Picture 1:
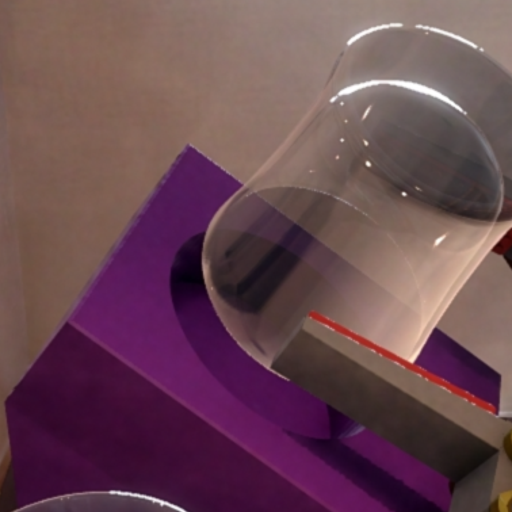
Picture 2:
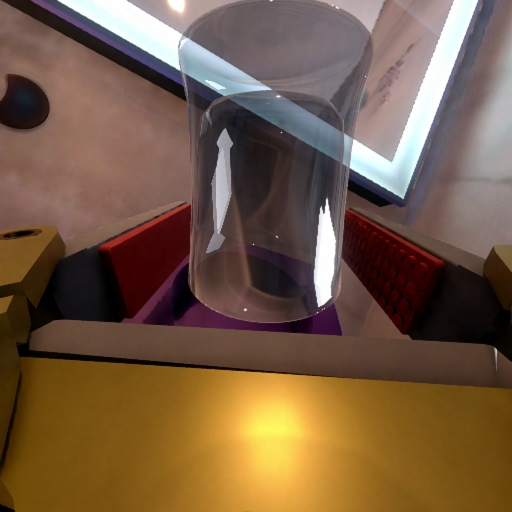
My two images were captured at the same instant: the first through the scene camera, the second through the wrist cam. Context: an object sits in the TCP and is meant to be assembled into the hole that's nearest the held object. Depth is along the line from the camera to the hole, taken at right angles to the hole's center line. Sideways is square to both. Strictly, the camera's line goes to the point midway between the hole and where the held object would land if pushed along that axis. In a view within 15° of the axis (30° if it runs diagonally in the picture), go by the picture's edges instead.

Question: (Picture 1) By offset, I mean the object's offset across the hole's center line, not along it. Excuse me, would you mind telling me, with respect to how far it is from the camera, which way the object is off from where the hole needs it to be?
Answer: Too far from the camera
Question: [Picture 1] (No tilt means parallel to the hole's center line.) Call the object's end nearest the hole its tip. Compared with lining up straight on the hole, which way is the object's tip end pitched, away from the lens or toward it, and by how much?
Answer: Away from the lens, 18°
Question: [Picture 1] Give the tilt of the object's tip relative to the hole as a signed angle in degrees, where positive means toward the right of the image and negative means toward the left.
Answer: +4°
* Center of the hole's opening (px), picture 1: (279, 327)
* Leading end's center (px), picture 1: (316, 282)
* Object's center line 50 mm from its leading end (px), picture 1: (389, 189)
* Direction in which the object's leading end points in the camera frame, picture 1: [-0.33, 0.58, 0.75]
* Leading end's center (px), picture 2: (263, 271)
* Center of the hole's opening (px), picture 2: (246, 294)
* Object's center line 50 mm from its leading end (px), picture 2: (269, 167)
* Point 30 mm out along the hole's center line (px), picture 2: (263, 253)
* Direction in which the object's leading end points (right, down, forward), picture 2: [-0.03, 0.90, 0.43]
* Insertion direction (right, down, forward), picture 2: [-0.29, 0.78, 0.55]
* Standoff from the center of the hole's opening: 19.2 mm
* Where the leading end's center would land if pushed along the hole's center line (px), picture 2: (253, 295)
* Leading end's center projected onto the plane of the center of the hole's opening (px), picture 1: (281, 319)
